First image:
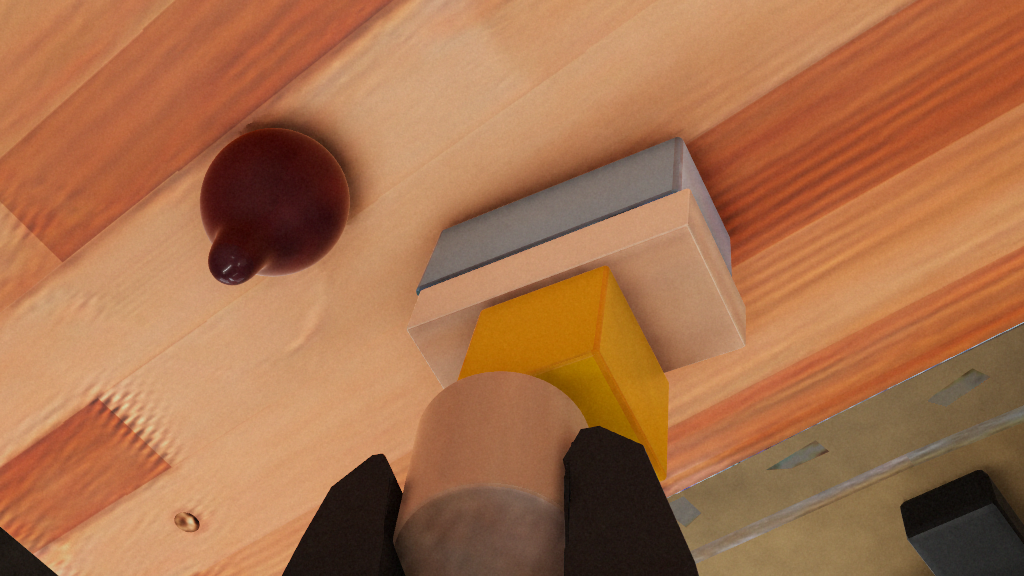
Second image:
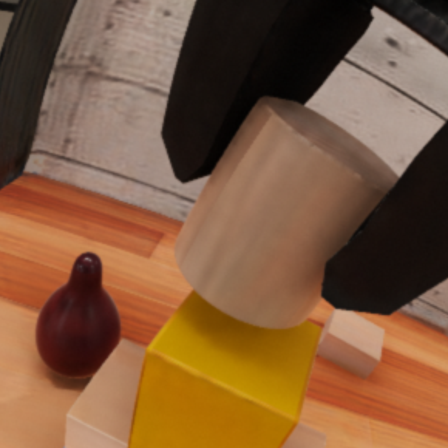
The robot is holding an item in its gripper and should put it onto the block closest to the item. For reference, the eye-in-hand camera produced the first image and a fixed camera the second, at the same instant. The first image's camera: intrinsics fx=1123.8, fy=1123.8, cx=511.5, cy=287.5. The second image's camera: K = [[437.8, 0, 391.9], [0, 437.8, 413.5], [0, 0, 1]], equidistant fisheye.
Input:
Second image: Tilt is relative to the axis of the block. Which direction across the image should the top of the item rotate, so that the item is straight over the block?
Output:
Left

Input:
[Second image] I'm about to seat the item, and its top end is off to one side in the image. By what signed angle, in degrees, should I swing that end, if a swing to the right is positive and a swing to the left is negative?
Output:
-6°

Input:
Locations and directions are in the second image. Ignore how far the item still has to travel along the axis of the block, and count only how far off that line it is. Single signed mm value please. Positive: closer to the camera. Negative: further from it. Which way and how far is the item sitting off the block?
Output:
-8
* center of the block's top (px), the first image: [558, 441]
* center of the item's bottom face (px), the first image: [503, 444]
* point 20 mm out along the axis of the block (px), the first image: [545, 520]
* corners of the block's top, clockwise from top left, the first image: [447, 400], [597, 349], [668, 481], [523, 523]
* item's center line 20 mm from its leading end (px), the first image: [496, 522]
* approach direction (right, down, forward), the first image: [0.14, -0.50, 0.85]
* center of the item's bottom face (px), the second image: [244, 273]
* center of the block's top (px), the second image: [247, 335]
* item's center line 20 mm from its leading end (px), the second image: [303, 187]
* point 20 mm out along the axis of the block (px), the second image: [293, 246]
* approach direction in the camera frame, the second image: [-0.55, 0.61, 0.58]
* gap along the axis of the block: 0.007 m
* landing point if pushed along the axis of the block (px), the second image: [231, 302]
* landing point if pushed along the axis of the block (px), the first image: [509, 419]

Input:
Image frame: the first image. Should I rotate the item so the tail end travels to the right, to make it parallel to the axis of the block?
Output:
no

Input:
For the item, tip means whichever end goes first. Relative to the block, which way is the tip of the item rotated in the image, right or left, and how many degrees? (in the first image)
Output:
Left, 5 degrees
